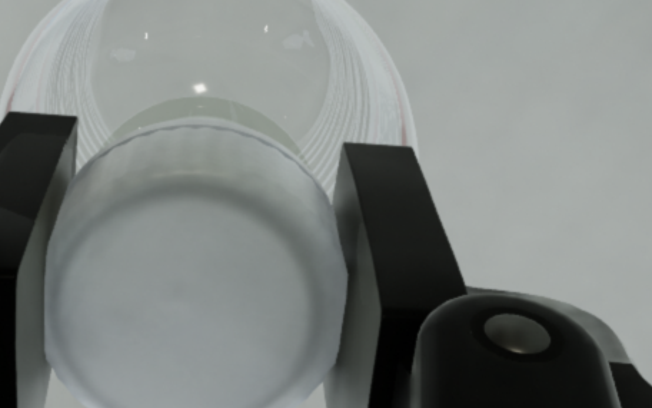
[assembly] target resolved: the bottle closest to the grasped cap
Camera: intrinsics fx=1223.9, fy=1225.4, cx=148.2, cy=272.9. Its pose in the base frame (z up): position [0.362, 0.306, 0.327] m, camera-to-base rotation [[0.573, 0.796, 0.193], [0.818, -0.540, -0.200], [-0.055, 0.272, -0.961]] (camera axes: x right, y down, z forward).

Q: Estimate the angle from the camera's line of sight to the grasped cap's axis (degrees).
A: 20 degrees

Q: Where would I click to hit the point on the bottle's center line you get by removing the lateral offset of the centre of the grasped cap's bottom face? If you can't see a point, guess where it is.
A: (194, 285)

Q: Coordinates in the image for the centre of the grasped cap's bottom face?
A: (193, 255)

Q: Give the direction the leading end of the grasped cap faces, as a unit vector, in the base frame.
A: [-0.08, 0.05, -1.00]

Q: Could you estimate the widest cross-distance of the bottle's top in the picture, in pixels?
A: 240 px

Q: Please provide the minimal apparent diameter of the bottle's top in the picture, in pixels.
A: 233 px

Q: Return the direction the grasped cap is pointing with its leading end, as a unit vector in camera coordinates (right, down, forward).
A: [0.05, -0.36, 0.93]

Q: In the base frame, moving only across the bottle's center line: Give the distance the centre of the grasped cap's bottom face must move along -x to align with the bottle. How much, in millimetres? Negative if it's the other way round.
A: -2.6

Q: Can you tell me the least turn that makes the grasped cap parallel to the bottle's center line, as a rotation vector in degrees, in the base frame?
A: [-3, -5, 0]

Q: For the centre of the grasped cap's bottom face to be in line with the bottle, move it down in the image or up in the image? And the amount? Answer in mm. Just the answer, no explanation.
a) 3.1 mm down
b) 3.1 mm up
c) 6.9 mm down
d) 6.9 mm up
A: a

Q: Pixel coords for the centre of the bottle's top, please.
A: (199, 217)
